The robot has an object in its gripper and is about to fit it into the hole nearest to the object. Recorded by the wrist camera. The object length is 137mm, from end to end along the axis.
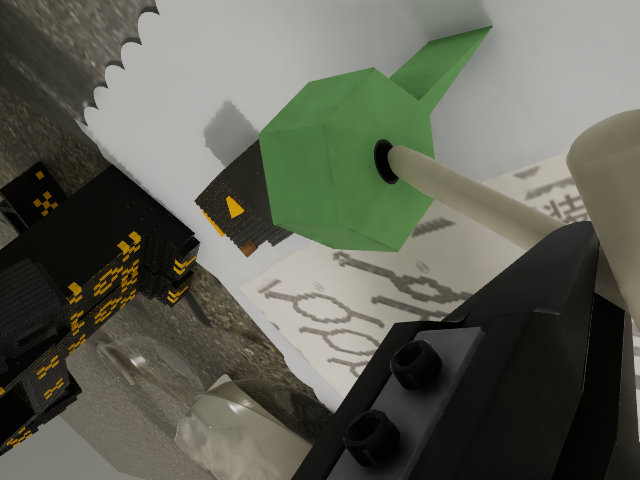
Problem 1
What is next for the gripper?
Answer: Swing the object's back end 9.7° up in the image and 34.9° away from the camera, pivoting on its leading end. Then push it straight in.
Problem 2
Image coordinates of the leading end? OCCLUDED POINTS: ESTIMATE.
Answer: [397, 159]
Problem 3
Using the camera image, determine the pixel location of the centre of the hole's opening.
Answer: [387, 162]
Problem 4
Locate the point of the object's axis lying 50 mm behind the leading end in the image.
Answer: [456, 189]
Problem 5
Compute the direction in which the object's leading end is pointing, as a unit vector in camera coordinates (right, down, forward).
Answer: [-0.17, -0.27, 0.95]
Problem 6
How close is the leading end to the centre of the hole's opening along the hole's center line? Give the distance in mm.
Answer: 3.9 mm
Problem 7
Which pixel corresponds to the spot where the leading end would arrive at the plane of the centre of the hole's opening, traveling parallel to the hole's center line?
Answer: [387, 160]
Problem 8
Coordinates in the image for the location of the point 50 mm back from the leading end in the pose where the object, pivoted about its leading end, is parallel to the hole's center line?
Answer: [548, 146]
